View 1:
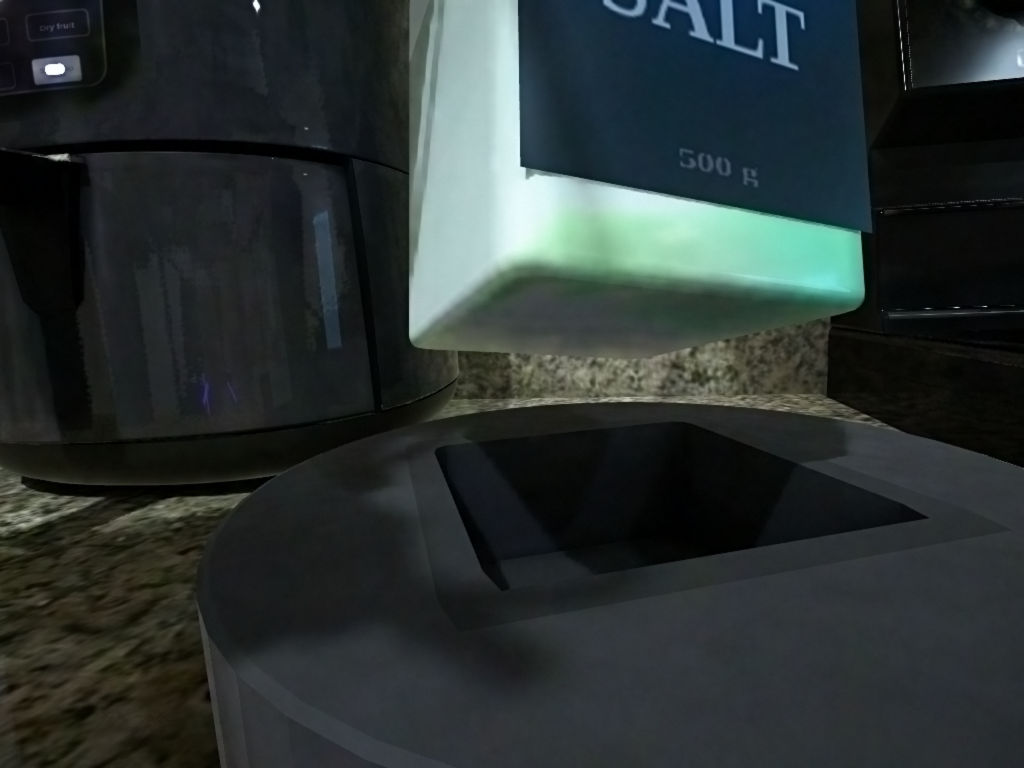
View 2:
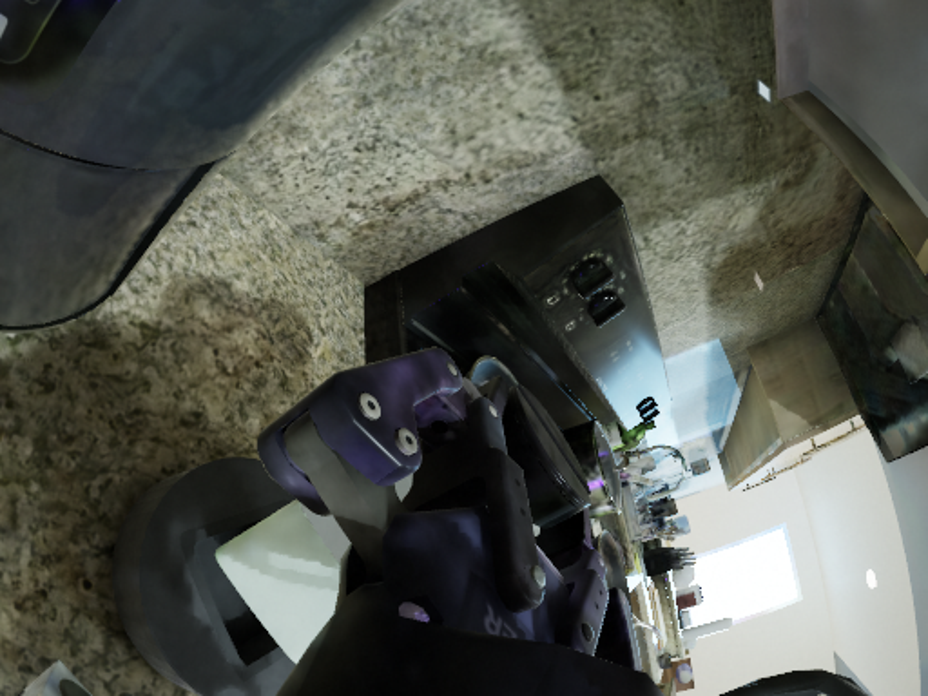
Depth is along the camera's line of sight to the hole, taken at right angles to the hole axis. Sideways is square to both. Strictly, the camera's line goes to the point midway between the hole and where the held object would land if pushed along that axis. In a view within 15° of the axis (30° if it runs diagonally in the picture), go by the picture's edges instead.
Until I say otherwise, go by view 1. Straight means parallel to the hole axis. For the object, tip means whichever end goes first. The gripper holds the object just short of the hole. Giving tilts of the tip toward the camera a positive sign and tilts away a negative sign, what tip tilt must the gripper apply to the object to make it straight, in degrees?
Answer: -15°

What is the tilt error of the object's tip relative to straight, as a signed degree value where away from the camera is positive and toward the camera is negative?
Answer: -15°

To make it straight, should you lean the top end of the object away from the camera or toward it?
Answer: toward

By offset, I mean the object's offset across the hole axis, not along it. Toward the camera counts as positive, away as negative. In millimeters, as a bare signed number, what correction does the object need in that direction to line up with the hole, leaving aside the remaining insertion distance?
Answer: 2.3

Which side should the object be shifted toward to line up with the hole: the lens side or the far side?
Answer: the lens side

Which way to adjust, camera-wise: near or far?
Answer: Near.

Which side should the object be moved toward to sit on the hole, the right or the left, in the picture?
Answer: right
